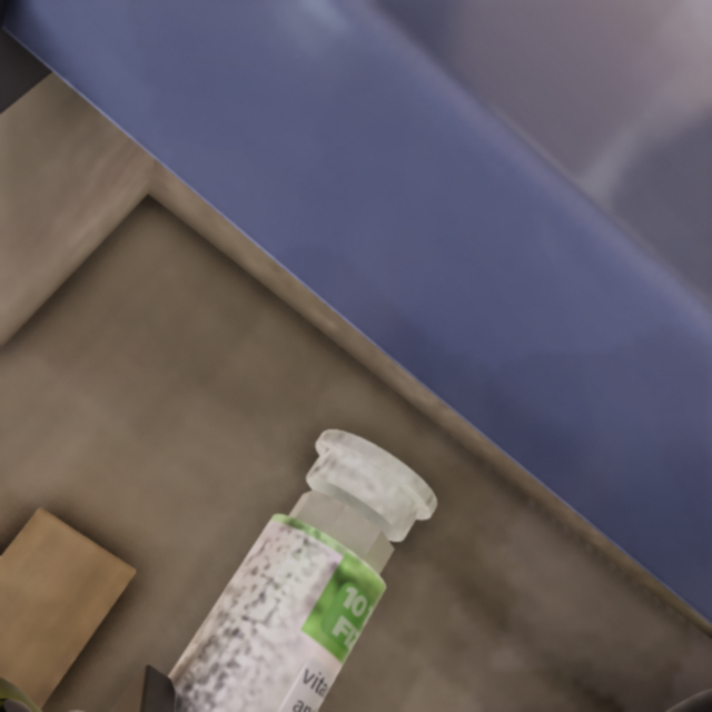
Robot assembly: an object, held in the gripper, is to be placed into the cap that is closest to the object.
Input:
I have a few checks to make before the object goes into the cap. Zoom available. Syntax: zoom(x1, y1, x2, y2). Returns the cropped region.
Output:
zoom(180, 342, 550, 712)
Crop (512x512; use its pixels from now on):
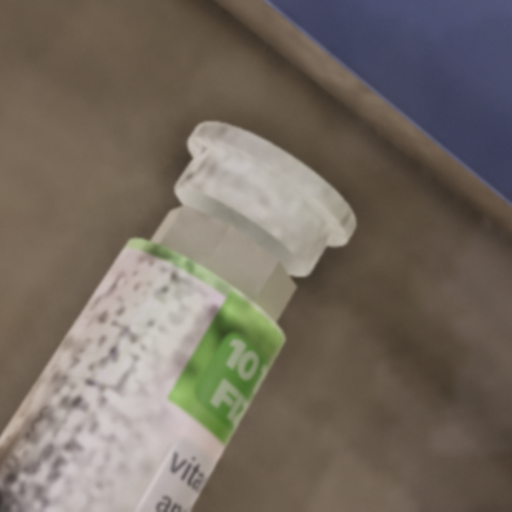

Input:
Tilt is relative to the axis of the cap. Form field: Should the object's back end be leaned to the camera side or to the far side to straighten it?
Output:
The back end should be leaned 3° to the far side.

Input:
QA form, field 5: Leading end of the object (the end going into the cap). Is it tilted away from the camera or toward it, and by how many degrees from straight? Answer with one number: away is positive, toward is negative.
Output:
3°

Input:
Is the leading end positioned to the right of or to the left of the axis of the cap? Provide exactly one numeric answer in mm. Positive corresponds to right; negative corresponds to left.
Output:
0.3

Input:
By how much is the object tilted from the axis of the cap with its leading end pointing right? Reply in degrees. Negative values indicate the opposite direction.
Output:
-1

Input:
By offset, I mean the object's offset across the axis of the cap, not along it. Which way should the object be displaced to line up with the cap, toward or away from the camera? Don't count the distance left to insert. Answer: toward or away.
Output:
away

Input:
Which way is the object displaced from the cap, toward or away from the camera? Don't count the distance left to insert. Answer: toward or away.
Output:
toward
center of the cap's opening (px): [240, 231]
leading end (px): [232, 247]
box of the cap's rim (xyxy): [177, 186, 305, 274]
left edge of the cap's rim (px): [176, 189]
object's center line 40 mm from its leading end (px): [88, 479]
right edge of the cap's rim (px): [305, 274]
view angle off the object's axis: 77°
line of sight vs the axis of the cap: 79°
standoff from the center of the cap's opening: 6.1 mm
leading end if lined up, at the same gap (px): [221, 260]
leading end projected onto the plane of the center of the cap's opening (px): [252, 216]
